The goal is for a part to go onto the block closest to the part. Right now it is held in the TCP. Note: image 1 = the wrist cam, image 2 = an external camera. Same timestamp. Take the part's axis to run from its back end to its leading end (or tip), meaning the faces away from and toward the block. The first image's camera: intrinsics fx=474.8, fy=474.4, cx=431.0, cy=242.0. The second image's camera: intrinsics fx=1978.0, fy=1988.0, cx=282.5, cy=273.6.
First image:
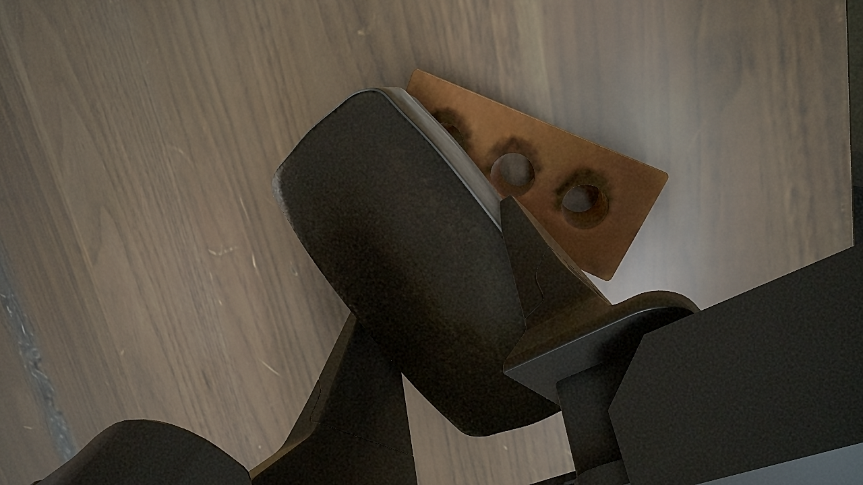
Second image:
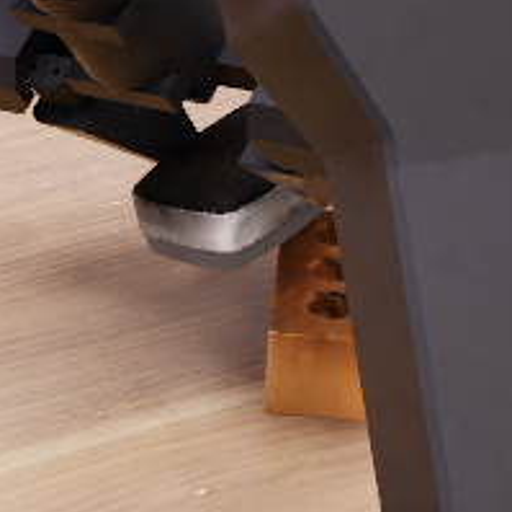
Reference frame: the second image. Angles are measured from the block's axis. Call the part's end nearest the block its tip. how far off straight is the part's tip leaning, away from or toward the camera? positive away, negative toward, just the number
-2°
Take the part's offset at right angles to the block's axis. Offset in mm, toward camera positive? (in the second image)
-8.4 mm
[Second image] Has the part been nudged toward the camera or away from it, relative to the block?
Away from it
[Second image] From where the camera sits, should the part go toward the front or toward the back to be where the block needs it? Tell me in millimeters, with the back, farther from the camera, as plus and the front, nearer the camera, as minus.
-8.4 mm
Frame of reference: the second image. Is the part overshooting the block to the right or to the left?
left
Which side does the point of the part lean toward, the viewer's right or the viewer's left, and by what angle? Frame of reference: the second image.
The viewer's right, 10°
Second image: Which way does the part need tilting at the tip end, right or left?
Left
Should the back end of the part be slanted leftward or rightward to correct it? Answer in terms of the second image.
It should be slanted rightward.
